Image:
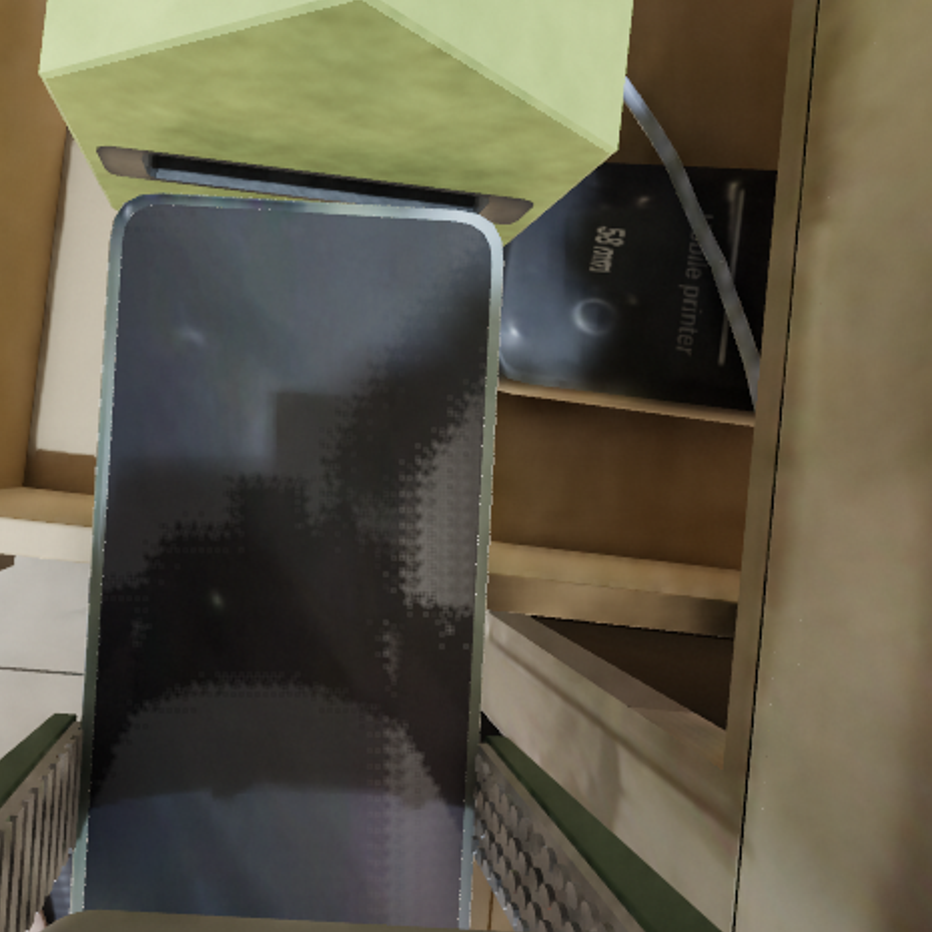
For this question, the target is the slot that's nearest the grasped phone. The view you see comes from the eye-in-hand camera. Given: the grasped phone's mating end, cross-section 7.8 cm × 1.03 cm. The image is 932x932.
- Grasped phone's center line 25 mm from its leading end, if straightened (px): (296, 329)
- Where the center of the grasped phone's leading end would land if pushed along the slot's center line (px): (317, 144)
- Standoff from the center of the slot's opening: 12.8 mm
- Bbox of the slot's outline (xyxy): [139, 152, 493, 218]
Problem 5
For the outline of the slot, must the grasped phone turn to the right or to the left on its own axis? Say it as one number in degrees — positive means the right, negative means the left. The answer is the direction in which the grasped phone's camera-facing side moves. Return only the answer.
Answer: 1
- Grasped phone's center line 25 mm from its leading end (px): (303, 330)
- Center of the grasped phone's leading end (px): (310, 207)
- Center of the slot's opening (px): (315, 187)
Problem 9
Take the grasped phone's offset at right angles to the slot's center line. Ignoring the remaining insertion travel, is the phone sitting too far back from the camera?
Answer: No.
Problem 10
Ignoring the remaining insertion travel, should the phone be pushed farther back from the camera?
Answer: Yes.
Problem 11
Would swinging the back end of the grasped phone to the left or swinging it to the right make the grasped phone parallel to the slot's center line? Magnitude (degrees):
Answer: Left, 3 deg
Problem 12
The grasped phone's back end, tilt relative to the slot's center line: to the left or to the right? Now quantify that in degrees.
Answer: Right, 3 deg
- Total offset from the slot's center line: 19.9 mm
